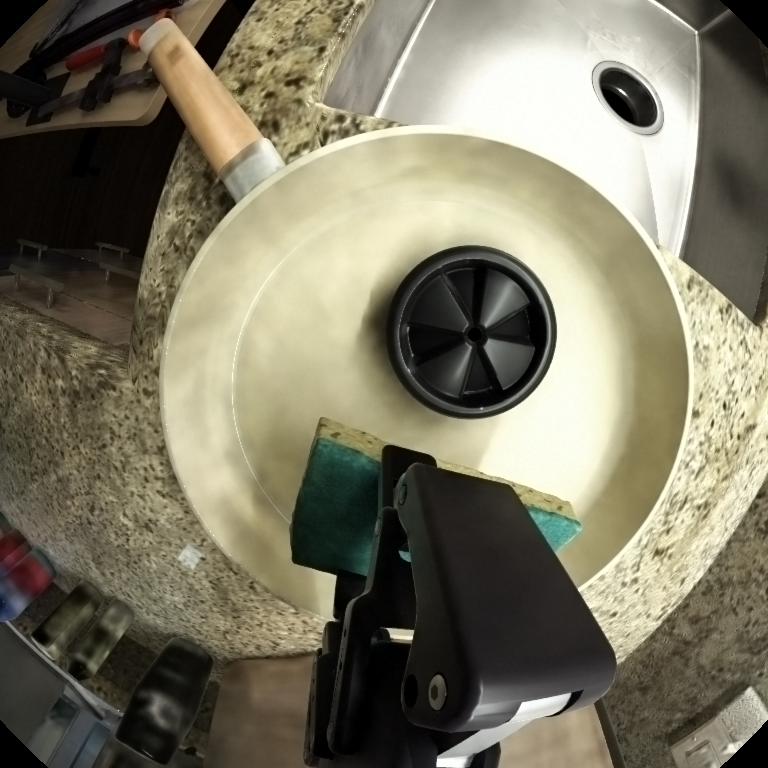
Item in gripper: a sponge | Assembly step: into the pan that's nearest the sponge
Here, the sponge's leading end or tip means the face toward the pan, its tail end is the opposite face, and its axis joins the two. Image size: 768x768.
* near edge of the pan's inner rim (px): (395, 134)

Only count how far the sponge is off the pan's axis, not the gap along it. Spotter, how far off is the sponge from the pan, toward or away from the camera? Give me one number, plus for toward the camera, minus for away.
-27 mm

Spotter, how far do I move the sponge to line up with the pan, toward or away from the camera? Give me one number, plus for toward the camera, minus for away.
+27 mm
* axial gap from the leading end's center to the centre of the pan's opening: 10 mm
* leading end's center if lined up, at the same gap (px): (441, 467)
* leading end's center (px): (424, 519)

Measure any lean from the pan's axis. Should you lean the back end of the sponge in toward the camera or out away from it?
toward

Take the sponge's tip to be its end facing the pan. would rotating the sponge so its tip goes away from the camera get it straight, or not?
yes
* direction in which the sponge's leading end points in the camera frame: [0.13, -0.38, 0.92]
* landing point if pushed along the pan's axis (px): (423, 506)
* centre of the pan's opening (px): (439, 456)

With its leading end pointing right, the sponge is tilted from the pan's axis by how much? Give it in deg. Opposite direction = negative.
5

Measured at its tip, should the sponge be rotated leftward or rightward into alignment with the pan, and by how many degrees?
Leftward, 5°
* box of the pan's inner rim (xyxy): [165, 133, 689, 637]
